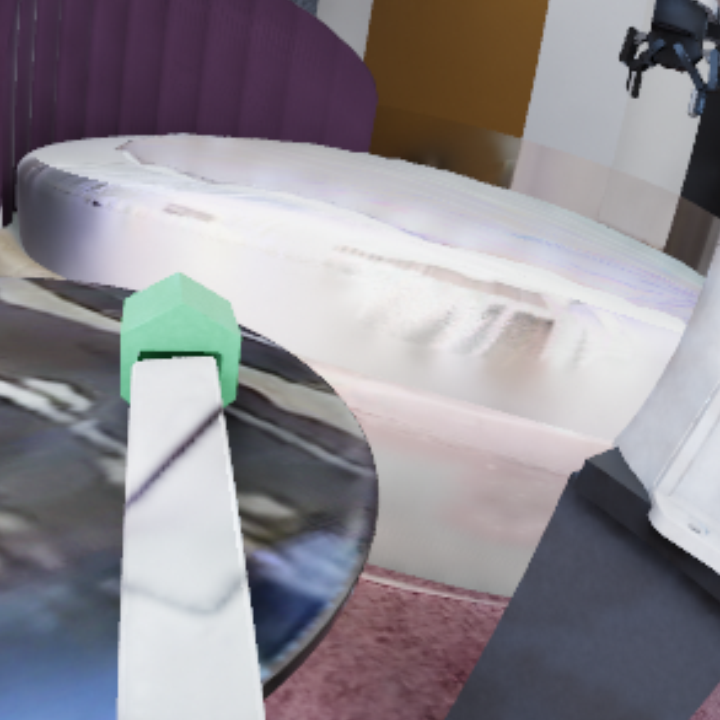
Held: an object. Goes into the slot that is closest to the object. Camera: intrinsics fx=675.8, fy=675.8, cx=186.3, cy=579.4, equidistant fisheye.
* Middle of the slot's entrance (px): (179, 366)
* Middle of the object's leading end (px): (174, 370)
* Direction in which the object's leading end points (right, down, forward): [-0.04, -0.73, 0.68]
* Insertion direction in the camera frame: [-0.04, -0.66, 0.75]
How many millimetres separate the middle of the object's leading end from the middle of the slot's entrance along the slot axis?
Unclear from this far: probably 0 to 25 mm. A closer look would settle it.
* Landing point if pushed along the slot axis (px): (174, 366)
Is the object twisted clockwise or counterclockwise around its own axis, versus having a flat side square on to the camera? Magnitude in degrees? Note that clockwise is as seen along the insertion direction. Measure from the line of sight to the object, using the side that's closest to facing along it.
Counterclockwise, 1°
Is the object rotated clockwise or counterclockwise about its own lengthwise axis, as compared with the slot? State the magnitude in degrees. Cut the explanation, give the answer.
Counterclockwise, 6°
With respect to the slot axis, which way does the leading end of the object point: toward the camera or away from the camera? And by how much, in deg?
Toward, 5°
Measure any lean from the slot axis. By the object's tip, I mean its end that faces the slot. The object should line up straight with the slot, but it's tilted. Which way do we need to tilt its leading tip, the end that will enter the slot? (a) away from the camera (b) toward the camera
a
